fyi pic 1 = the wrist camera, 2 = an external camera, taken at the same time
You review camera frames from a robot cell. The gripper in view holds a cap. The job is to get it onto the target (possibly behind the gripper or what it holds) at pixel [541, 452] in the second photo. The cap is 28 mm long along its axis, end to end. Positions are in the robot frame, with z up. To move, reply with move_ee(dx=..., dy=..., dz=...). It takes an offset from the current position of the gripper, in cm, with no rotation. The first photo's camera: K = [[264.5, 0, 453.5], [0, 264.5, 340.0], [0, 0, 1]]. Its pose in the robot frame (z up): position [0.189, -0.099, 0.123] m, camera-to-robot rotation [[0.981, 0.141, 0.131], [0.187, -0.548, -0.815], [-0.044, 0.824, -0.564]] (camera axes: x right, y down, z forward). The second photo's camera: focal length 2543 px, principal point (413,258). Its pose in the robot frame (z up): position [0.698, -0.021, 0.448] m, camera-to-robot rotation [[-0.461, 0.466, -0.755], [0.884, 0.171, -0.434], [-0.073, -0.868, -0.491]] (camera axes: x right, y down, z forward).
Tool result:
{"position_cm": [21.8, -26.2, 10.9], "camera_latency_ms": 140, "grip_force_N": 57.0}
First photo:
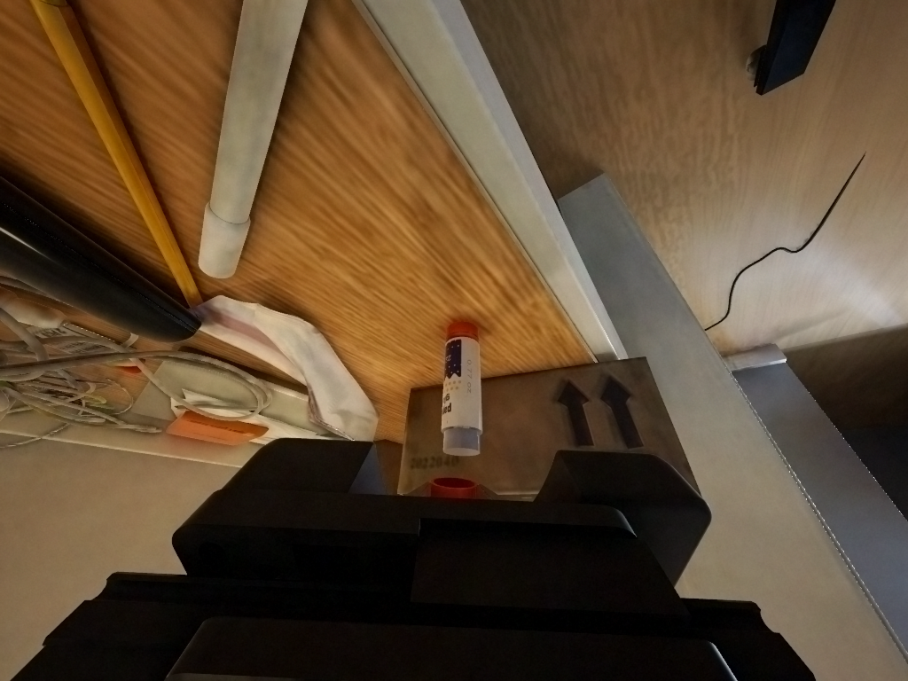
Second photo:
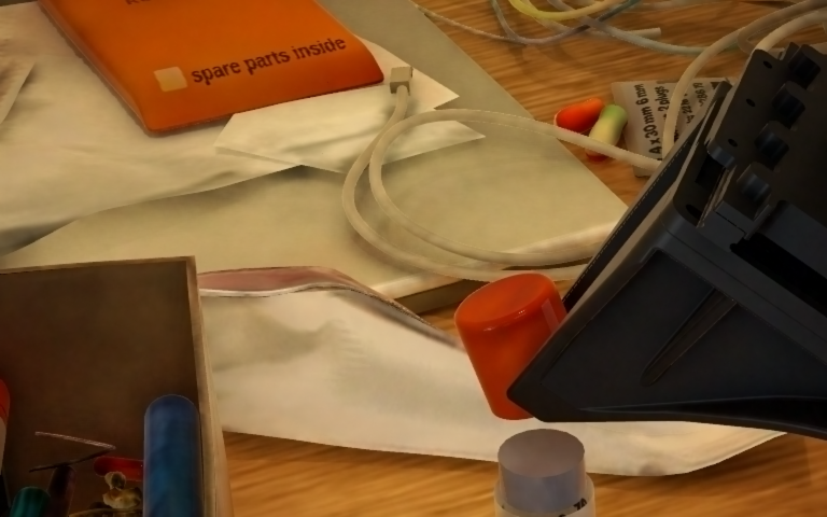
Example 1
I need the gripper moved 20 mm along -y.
move_ee(dx=0.0, dy=-2.0, dz=0.0)
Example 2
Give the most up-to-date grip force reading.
57.0 N
